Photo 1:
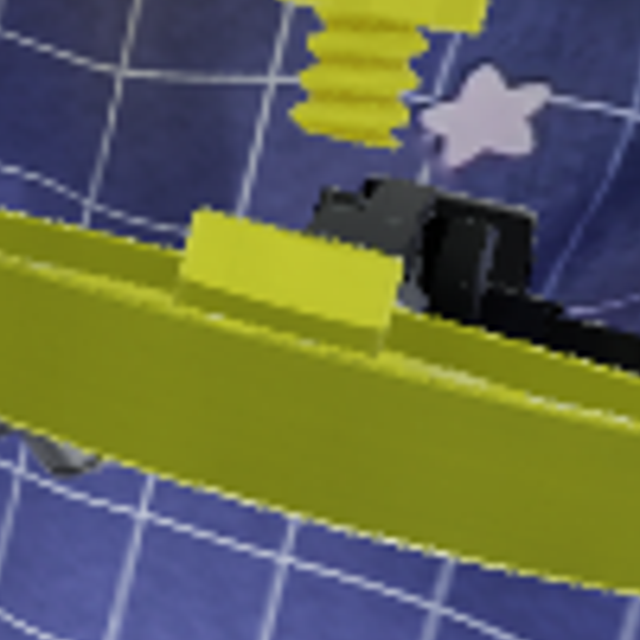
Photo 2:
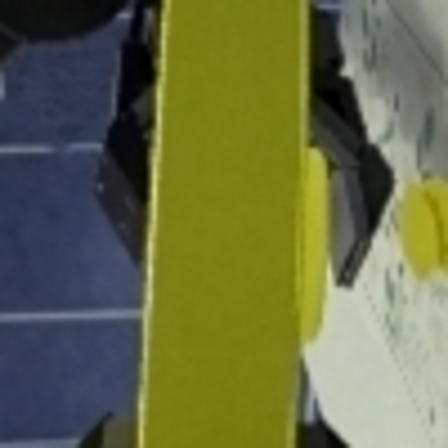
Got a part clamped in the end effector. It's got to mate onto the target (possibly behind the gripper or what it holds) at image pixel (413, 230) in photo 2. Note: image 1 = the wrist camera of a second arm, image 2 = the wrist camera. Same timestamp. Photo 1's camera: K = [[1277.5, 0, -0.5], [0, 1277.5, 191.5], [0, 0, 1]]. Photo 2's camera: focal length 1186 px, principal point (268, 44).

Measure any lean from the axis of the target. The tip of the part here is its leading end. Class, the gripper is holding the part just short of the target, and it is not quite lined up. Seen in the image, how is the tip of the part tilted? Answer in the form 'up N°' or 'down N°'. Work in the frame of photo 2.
down 4°
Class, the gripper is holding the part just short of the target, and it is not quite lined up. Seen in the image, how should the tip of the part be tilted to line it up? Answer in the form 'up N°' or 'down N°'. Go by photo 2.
up 4°
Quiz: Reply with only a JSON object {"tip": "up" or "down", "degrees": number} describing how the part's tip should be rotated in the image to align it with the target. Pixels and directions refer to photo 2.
{"tip": "up", "degrees": 4}
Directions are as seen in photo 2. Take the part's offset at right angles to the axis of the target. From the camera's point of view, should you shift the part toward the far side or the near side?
The near side
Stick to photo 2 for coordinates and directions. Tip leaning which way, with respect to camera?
Toward the camera.
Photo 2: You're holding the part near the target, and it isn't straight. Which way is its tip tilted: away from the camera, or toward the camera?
toward
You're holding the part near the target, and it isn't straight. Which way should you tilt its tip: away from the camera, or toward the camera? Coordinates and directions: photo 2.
away
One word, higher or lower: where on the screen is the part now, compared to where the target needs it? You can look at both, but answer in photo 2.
lower
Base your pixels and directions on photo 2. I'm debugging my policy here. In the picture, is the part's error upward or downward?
Downward
